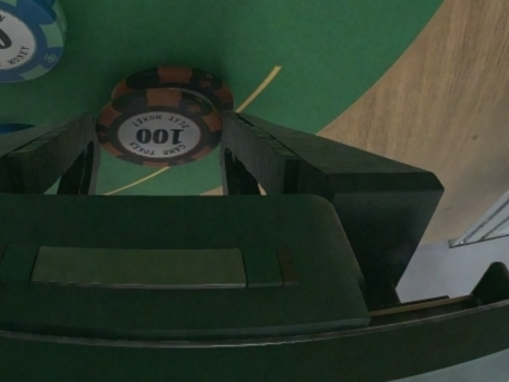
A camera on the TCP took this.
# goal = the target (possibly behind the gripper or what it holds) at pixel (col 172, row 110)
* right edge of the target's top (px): x=234, y=110
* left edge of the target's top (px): x=110, y=110
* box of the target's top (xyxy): [110, 73, 234, 137]
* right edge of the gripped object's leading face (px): x=222, y=128
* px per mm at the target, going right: 3.1
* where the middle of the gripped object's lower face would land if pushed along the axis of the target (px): x=159, y=110
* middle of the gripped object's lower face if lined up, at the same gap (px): x=172, y=128

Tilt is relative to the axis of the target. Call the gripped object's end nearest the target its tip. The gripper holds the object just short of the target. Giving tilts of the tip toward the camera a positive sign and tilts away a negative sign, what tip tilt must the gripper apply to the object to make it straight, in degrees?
+7°

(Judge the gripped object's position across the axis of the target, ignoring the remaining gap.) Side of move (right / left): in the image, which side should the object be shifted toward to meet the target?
Right
